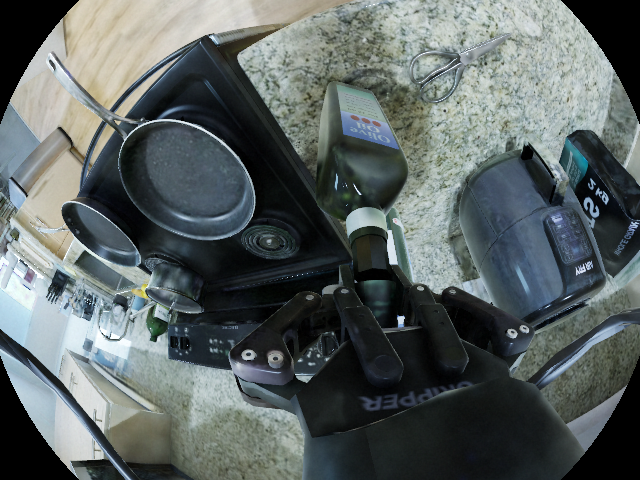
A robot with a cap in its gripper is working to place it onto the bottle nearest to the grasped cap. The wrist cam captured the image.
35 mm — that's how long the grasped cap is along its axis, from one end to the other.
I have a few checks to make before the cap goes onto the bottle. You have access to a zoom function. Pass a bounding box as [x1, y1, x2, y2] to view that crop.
[330, 240, 430, 340]
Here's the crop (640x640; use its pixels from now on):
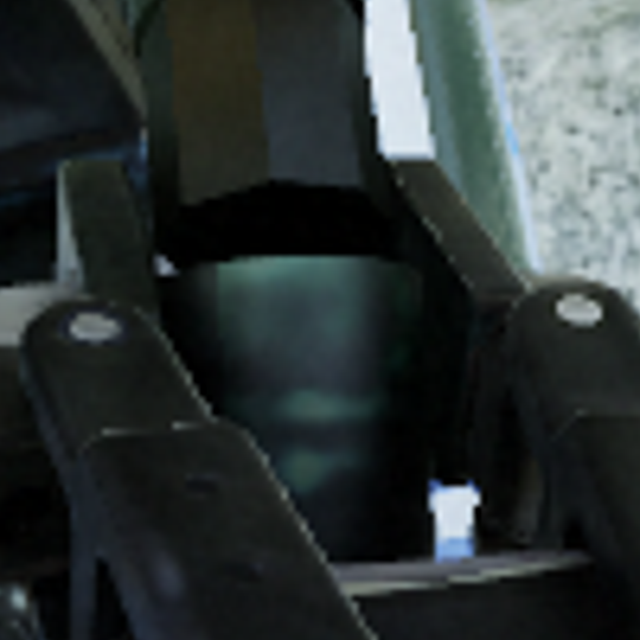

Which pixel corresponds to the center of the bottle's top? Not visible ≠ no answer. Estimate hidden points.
[273, 239]

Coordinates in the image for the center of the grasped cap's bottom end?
[273, 290]

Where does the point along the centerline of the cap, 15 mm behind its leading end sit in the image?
[280, 434]

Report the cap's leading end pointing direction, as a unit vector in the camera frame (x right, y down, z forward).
[0.01, -0.92, 0.40]

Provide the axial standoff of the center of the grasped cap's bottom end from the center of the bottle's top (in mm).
5.8 mm

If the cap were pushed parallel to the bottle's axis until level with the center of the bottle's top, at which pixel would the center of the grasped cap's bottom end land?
[268, 241]

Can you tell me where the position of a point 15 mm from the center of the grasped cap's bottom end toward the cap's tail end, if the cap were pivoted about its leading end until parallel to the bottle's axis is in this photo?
[285, 426]

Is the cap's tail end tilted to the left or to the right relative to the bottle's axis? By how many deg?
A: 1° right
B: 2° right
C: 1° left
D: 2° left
D

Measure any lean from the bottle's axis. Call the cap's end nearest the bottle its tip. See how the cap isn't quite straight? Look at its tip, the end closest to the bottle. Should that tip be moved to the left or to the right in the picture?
Left

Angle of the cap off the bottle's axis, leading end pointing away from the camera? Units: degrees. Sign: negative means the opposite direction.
-13

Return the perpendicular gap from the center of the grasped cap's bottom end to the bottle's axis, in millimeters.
0.6 mm
